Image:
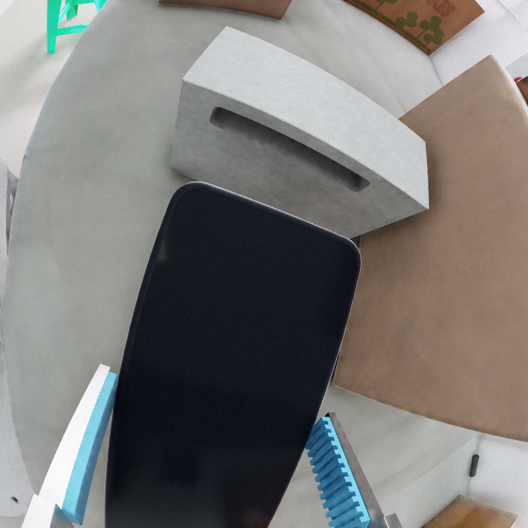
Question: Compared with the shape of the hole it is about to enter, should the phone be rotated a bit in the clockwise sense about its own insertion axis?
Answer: Yes

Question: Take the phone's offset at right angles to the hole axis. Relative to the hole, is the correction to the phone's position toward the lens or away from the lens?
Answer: Away from the lens

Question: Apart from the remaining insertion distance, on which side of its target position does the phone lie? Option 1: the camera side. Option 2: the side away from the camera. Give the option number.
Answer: 1

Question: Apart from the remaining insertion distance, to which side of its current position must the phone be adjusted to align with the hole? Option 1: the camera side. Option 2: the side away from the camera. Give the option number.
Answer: 2

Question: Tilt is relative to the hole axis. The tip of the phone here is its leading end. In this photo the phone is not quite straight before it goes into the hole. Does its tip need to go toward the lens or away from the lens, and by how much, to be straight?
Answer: Away from the lens, 7°

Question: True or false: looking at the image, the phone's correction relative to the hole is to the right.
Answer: False
